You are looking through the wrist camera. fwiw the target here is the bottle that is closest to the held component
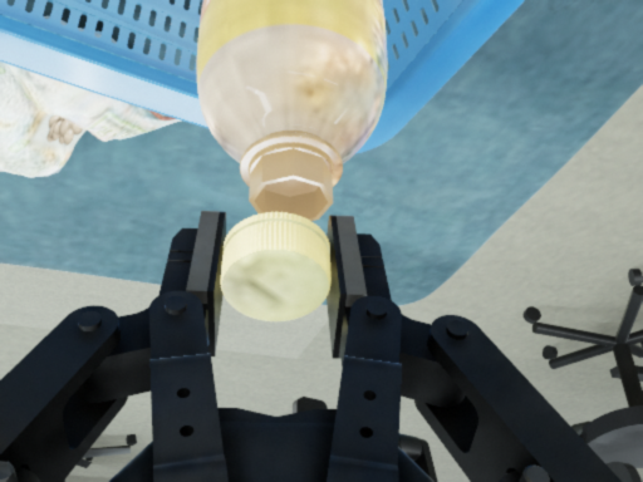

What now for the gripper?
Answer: Swing the held component's rear end 13.6° away from the viewer, pivoting on its leading end. Move the held component 4.1 mm to the right and 1.7 mm away from the viewer. Then push it straight on.
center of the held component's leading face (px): [276, 251]
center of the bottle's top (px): [291, 201]
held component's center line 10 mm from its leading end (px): [276, 277]
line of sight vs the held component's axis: 44.2°
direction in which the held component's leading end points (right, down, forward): [-0.04, -0.69, 0.73]
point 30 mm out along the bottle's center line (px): [291, 289]
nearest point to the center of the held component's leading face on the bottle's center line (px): [291, 255]
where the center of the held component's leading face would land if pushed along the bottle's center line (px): [277, 198]
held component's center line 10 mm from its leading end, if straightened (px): [276, 282]
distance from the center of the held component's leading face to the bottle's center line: 4.5 mm
